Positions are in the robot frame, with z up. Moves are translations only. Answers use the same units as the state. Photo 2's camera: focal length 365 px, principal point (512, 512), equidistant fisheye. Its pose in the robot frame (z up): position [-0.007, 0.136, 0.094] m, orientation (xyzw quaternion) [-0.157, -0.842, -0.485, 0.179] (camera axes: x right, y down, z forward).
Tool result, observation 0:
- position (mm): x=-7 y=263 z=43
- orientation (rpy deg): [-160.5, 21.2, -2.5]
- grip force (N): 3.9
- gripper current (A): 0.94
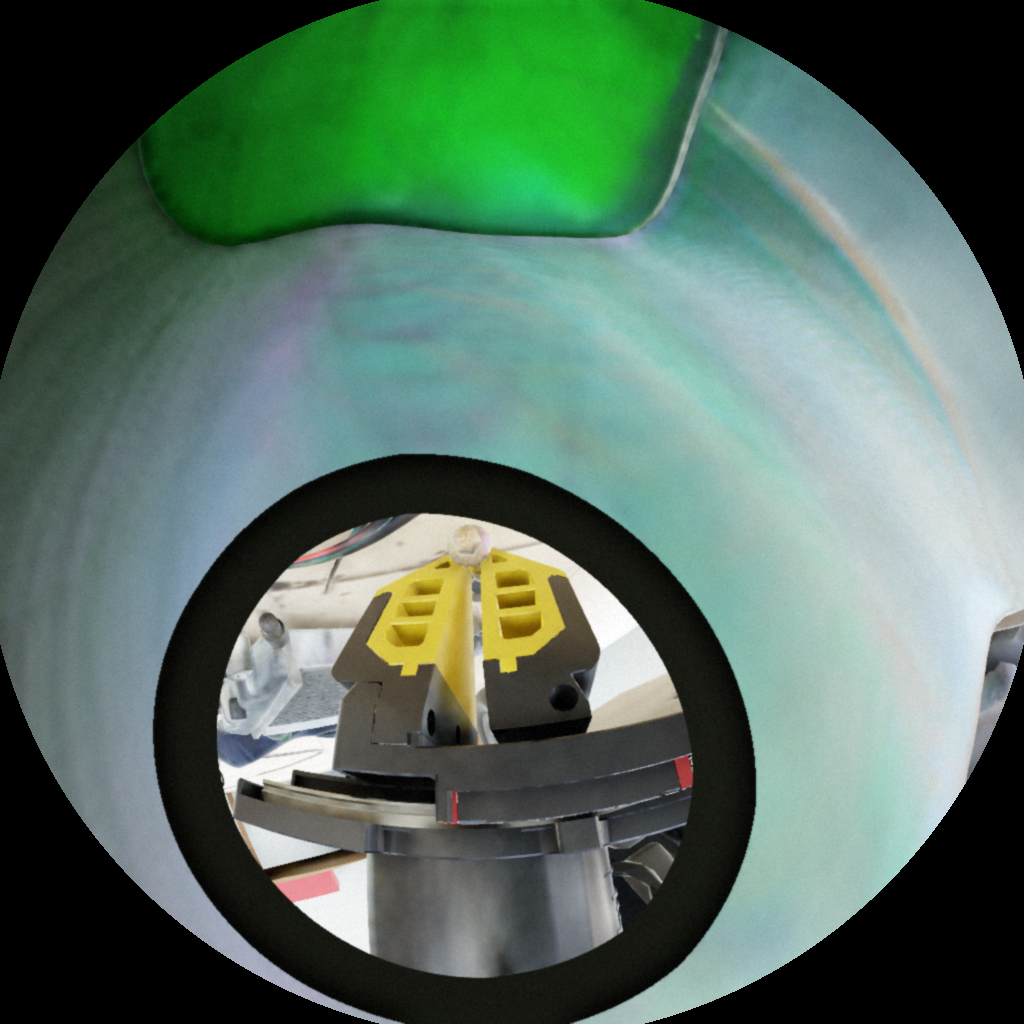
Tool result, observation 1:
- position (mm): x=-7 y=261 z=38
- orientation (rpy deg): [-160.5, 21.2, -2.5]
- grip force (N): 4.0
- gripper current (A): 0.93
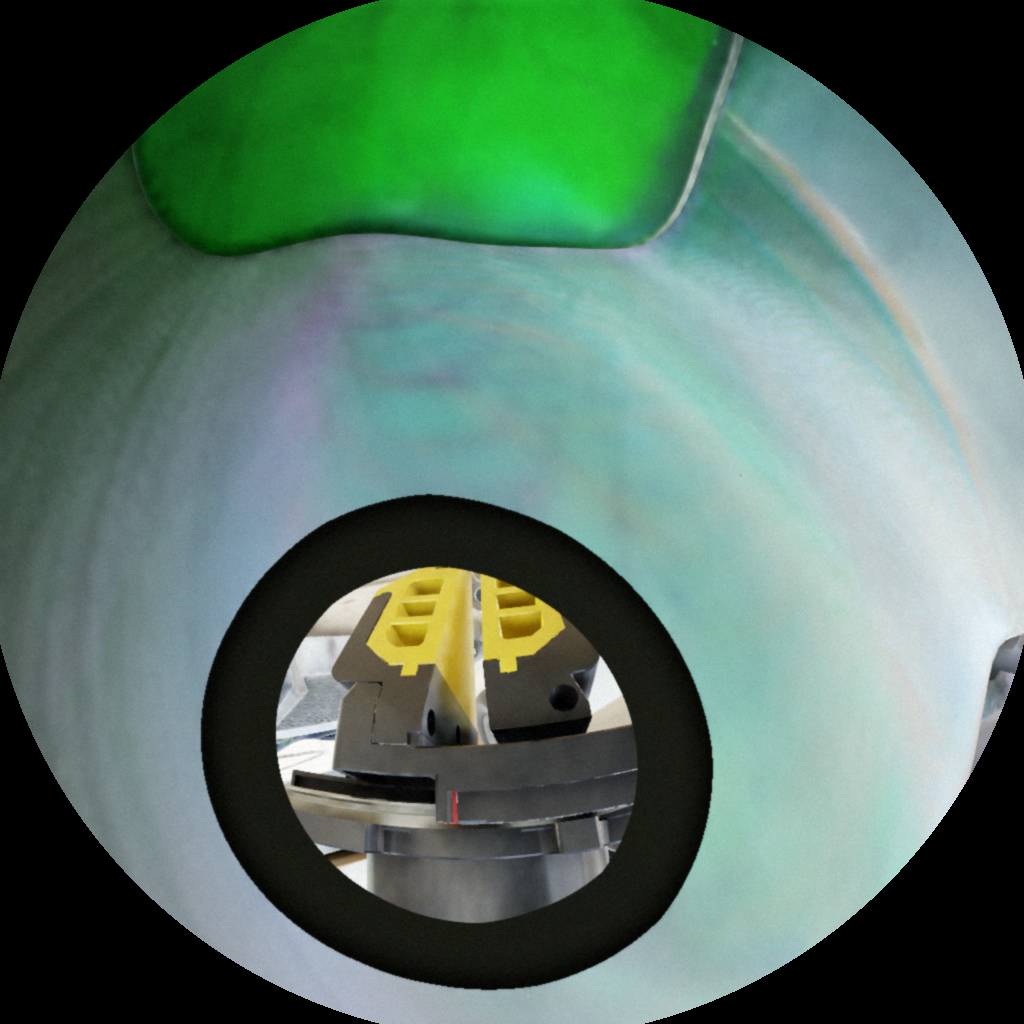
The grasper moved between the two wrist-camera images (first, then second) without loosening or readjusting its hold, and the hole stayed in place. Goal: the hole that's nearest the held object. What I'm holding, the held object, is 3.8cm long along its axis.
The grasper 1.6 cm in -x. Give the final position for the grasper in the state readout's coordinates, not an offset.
x=-23 y=261 z=38

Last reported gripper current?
0.93 A

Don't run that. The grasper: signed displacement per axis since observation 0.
x=0 y=-2 z=-5
